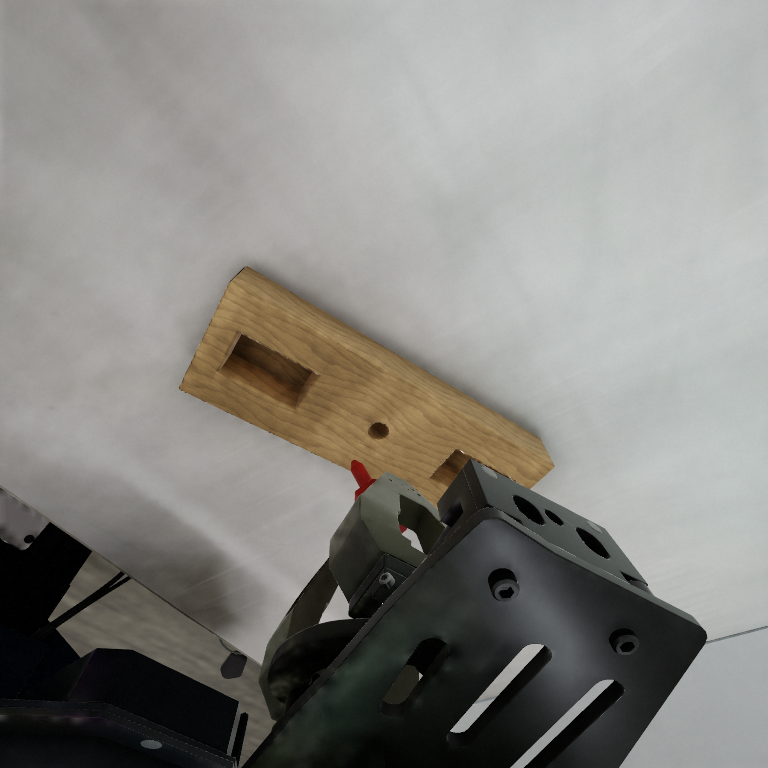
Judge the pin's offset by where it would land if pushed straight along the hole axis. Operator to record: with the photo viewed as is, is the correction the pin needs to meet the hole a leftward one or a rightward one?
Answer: Rightward
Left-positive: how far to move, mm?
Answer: -12 mm
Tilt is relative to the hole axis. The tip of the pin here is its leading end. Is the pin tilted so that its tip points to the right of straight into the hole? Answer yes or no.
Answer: no
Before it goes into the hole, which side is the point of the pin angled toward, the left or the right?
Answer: It's angled toward the left.
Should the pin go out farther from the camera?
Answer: No
